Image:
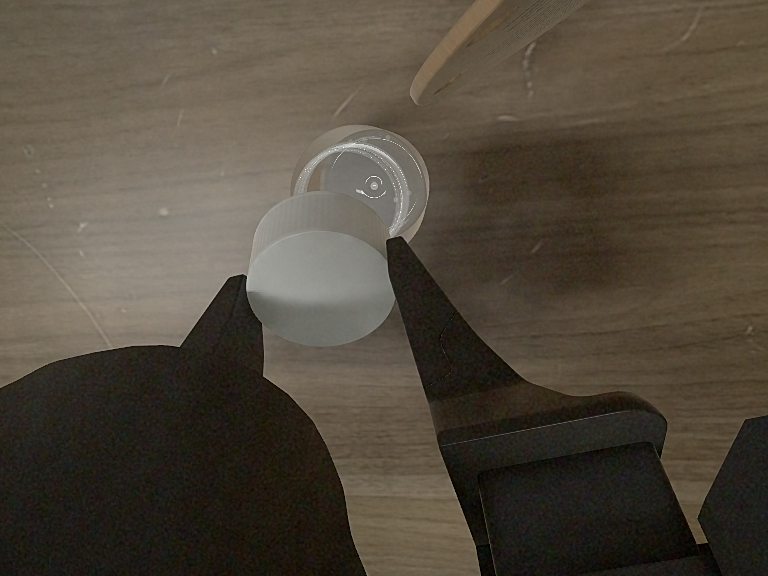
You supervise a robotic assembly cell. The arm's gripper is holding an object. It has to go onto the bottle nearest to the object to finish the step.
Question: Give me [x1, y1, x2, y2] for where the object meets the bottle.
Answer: [100, 70, 420, 390]
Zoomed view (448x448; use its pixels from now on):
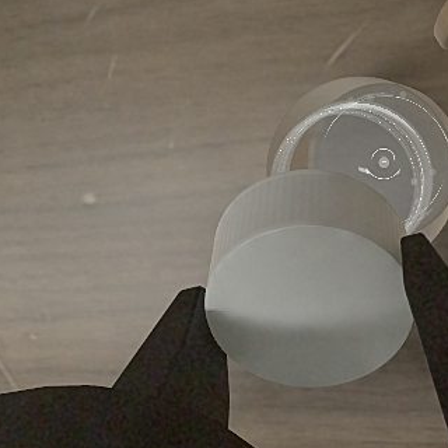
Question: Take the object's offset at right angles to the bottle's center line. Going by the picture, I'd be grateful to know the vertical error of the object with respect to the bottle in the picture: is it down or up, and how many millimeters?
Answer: Down, 11.5 mm
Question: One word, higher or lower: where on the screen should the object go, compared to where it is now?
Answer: higher
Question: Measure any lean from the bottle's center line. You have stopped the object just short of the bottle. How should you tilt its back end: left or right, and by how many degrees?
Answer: Left, 9°
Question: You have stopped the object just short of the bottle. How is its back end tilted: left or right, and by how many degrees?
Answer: Right, 9°
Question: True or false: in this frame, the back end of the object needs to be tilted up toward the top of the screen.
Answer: True
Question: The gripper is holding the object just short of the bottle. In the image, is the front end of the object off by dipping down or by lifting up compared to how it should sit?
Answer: up
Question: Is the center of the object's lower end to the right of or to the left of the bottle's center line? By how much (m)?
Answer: left, 0.0041 m
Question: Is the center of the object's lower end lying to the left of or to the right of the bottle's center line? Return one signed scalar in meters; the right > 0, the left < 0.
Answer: -0.0041
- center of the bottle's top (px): (344, 186)
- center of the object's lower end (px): (312, 253)
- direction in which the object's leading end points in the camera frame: [-0.07, -0.62, 0.78]
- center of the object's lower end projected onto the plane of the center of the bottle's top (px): (325, 242)
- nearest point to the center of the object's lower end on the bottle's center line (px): (333, 193)
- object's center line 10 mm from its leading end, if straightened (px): (301, 263)
